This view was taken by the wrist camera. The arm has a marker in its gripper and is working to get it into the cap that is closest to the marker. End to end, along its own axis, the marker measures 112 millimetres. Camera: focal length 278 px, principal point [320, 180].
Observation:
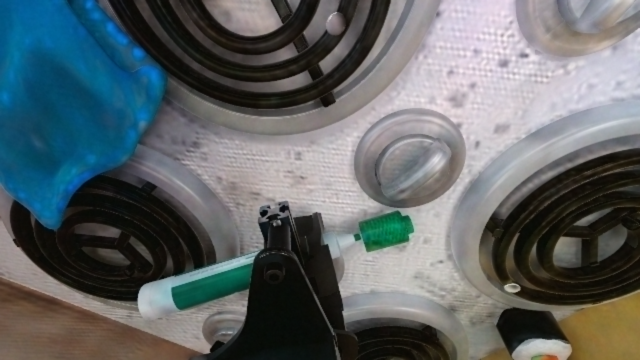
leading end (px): [360, 236]
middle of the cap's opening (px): [362, 237]
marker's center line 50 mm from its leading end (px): [269, 264]
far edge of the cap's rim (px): [362, 237]
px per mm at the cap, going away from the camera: 0.0
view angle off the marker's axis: 80 degrees
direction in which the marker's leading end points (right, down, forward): [0.96, -0.27, 0.10]
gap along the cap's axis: 1 mm
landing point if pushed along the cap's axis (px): [361, 235]
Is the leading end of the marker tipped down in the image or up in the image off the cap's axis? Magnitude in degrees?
up, 2 degrees
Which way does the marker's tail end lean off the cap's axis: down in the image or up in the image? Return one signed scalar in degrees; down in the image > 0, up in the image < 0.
2
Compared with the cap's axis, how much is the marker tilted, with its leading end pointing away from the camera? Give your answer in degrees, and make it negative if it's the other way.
11
